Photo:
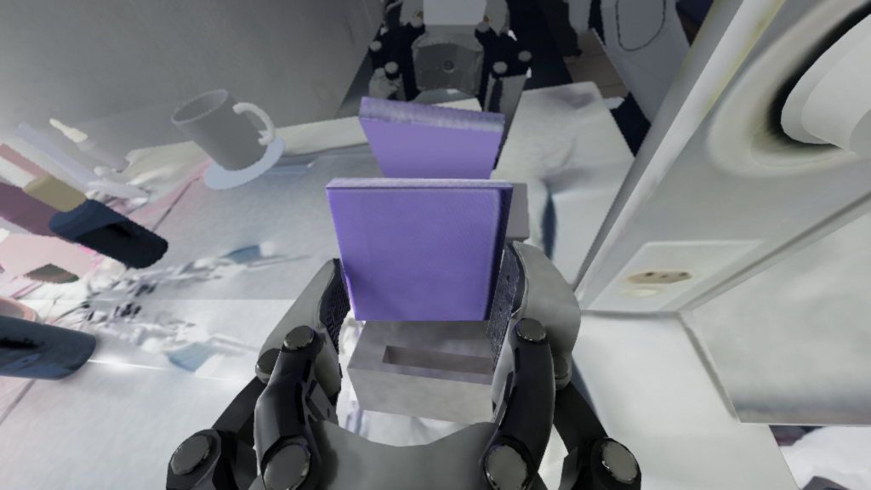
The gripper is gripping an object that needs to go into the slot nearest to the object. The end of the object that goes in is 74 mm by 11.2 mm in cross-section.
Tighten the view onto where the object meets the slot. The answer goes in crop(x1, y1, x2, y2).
crop(220, 100, 570, 450)
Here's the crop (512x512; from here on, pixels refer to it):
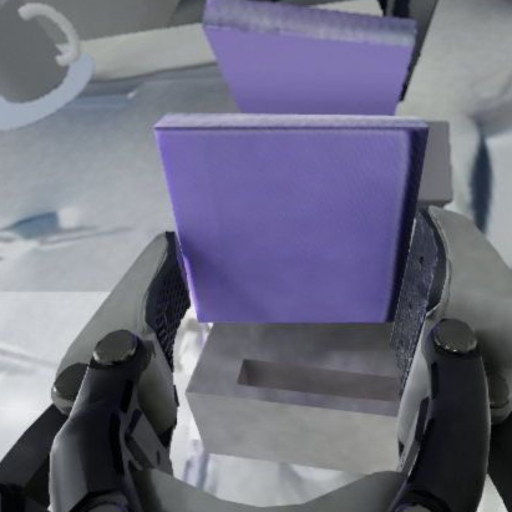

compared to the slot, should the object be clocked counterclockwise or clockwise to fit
clockwise
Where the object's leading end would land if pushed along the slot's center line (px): (300,365)
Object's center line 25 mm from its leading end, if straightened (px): (296,266)

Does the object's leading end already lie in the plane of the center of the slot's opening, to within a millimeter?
No

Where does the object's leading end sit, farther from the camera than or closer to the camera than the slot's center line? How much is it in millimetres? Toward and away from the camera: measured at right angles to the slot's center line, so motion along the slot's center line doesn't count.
7 mm farther
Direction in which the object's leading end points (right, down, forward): [-0.01, 0.81, 0.58]
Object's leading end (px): (298,313)
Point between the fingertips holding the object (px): (296,234)
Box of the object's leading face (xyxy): [200, 303, 393, 324]
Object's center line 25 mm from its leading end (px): (296,265)

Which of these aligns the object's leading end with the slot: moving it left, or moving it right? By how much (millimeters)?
11 mm right

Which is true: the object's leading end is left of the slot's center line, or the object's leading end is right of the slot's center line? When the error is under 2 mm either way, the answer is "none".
Left
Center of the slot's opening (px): (326,381)
